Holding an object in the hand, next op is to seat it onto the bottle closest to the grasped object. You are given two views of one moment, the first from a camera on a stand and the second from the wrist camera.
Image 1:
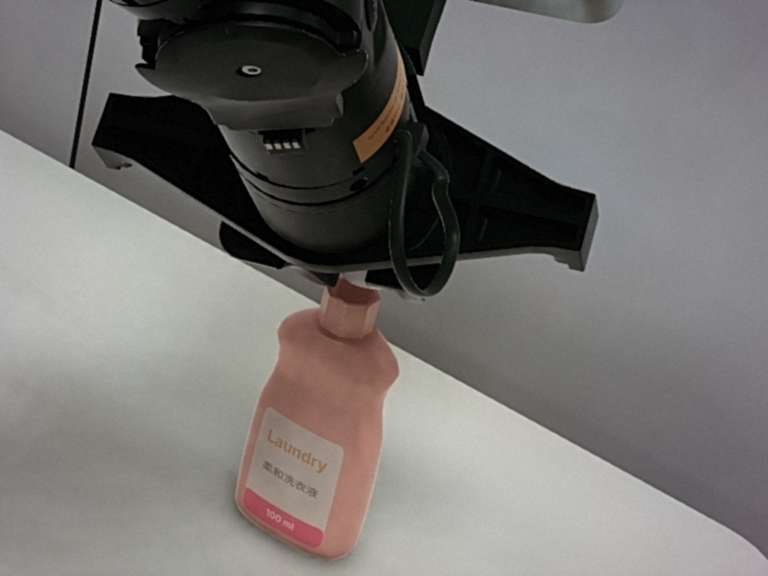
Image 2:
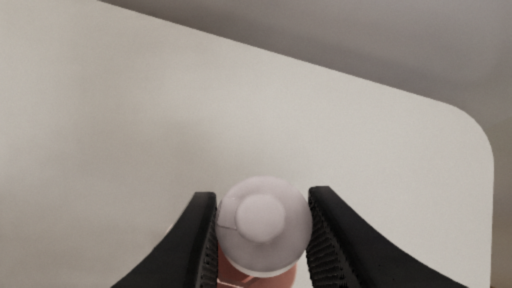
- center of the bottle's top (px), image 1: (353, 291)
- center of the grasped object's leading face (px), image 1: (376, 276)
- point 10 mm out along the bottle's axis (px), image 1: (359, 267)
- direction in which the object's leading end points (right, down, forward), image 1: [-0.08, 0.91, 0.40]
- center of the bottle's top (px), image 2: (241, 251)
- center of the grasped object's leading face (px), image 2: (263, 232)
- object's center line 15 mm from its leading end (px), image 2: (263, 220)
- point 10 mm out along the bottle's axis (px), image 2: (246, 249)
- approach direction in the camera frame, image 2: [-0.17, 0.31, 0.94]
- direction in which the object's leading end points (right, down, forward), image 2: [0.00, 0.39, 0.92]
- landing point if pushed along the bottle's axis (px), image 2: (259, 234)
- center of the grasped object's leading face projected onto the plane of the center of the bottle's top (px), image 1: (372, 290)
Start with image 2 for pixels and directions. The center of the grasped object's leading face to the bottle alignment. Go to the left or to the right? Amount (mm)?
left, 5.5 mm
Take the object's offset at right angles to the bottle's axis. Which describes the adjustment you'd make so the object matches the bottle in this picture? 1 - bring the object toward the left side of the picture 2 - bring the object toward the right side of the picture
1
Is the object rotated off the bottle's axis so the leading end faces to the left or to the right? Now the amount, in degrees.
right, 9.7°
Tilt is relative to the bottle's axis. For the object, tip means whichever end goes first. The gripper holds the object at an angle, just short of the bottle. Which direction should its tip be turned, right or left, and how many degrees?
Left, 9.7 degrees
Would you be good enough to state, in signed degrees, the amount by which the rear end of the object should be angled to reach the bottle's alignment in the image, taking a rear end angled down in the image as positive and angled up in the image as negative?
+4.9°
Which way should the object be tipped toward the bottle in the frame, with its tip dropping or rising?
rising
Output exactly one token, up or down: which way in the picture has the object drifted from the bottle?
up
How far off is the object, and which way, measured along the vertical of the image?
5.2 mm toward the top
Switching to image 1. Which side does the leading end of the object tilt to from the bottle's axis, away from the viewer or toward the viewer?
toward
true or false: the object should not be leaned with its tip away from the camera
false
